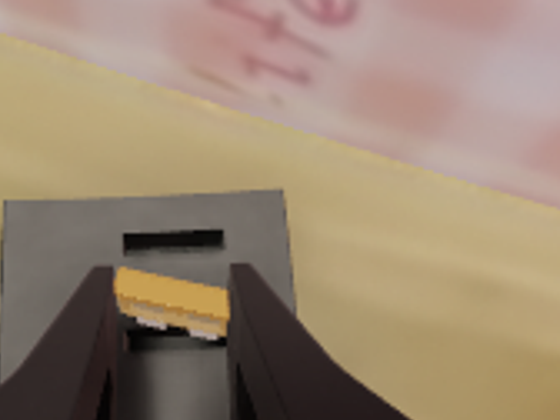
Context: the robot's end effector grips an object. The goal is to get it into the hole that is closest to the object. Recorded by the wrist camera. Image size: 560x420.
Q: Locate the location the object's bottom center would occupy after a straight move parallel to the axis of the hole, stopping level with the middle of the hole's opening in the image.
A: [177, 335]
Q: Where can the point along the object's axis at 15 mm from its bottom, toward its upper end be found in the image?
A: [174, 299]
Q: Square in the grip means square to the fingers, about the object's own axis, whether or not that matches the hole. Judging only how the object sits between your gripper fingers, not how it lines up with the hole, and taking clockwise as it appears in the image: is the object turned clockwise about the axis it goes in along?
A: Yes
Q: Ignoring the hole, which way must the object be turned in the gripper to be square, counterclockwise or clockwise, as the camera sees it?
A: It must be turned counterclockwise in the gripper.
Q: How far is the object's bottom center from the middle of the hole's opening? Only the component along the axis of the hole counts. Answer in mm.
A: Hard to tell from nearly end-on: probably 3 to 17 mm. A side view would help.
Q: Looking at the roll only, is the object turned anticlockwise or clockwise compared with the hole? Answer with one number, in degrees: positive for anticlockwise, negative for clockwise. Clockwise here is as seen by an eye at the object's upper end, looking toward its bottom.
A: -16
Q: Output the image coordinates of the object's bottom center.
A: [177, 330]
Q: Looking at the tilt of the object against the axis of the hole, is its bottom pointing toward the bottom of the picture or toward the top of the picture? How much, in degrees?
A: Down, 9 deg
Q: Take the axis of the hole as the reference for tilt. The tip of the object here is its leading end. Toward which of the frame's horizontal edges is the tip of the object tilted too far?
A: Toward the bottom edge
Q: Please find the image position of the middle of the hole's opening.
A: [177, 338]
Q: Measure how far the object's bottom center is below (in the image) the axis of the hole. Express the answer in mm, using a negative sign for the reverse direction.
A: -0.4
